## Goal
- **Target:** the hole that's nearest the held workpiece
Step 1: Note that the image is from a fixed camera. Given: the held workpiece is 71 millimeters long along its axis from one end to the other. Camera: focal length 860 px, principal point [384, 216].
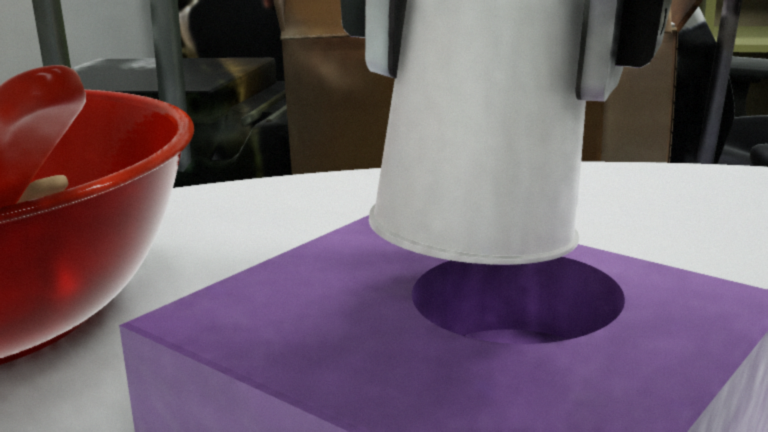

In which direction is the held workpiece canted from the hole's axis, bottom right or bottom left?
Left
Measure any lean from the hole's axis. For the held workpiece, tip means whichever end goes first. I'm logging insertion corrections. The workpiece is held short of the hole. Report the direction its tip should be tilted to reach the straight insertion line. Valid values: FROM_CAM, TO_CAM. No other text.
FROM_CAM
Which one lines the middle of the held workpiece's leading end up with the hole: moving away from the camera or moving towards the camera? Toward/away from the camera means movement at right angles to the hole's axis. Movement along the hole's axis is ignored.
Away
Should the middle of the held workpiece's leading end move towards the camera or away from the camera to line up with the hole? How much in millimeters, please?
Away, 2.0 mm
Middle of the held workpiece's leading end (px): [472, 231]
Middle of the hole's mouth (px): [516, 292]
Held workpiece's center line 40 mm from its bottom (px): [492, 47]
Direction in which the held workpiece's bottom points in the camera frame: [-0.07, 0.95, 0.29]
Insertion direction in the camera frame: [0.02, 0.94, 0.35]
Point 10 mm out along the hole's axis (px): [518, 251]
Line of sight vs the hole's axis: 64.7 degrees
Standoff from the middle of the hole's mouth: 15.2 mm
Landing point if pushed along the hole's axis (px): [471, 294]
